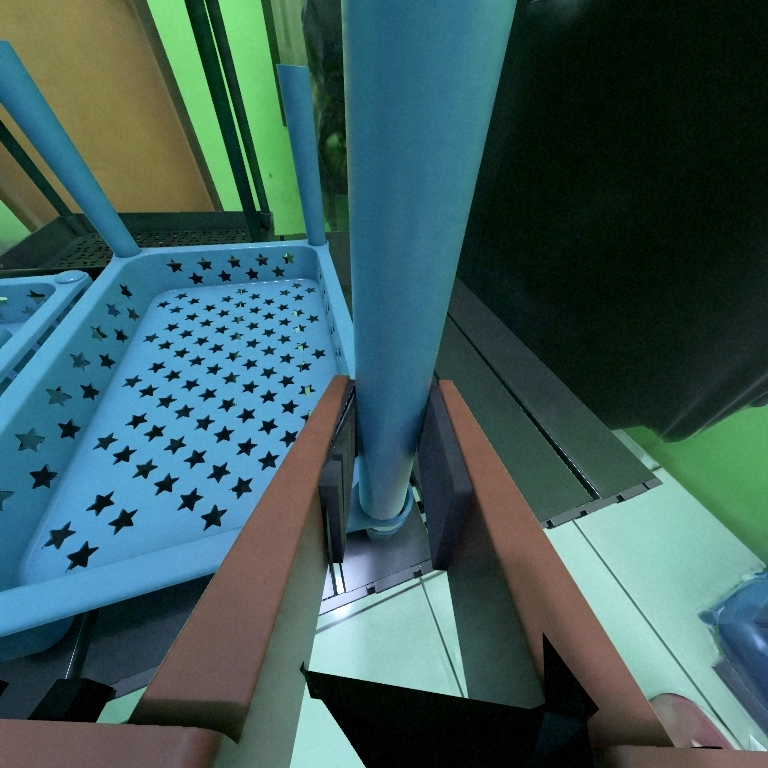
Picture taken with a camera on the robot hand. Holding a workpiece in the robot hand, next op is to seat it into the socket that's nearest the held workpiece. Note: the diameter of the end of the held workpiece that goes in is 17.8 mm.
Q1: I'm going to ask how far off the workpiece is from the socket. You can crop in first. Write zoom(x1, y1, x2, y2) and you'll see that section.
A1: zoom(260, 340, 490, 570)
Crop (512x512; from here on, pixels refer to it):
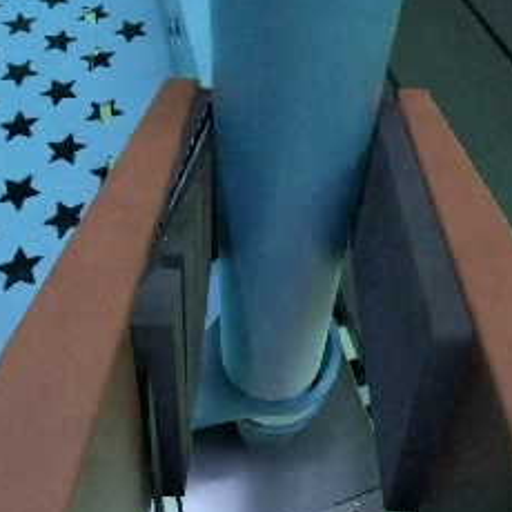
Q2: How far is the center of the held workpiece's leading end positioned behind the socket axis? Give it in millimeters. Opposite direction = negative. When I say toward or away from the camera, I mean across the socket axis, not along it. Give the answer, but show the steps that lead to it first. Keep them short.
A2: Bottom at (271, 352), socket at (280, 342)
Gap along the axis ≈ 6.2 mm
Pushed straight in, it lands at (269, 362)
Its miss has a component of 21.6 px toward the viewer
Scale that way ≈ 5.6 px/mm
Offset = 21.6 / 5.6 = 3.9 mm
So: -3.9
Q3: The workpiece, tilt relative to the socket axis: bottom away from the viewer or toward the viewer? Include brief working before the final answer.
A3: If it were straight, the workpiece would be seen about 16° from end-on
It's seen about 29° from end-on
Its back end leans 29 - 16 = 13° away from the viewer, so its bottom points toward the viewer
So: Toward
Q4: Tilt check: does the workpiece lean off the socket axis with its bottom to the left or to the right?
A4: Right
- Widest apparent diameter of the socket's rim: 108 px
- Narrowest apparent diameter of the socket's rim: 102 px
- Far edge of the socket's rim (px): (289, 293)
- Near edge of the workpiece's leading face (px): (261, 402)
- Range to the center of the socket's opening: 11.7 cm
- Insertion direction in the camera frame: [-0.05, 0.64, 0.77]
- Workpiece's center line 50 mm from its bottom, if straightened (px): (293, 218)
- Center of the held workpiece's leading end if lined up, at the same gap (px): (282, 332)
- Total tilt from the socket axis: 14°
